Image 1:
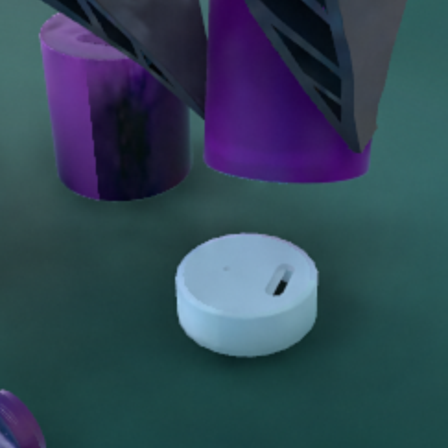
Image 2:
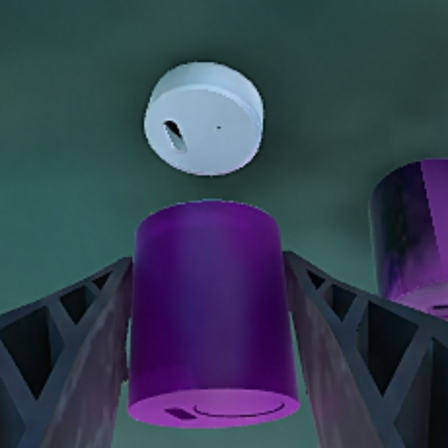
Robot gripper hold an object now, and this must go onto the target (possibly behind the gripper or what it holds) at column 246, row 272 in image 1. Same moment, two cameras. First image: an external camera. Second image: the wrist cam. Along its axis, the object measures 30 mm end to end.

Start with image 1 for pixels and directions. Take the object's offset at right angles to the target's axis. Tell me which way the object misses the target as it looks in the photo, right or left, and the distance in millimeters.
Right, 6.4 millimeters

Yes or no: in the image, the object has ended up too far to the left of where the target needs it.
No

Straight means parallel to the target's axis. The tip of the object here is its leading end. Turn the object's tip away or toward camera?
away

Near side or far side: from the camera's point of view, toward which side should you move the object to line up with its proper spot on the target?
Near side

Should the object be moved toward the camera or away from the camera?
toward the camera

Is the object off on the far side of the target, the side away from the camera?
Yes

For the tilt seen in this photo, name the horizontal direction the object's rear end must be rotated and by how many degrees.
Left, 3°
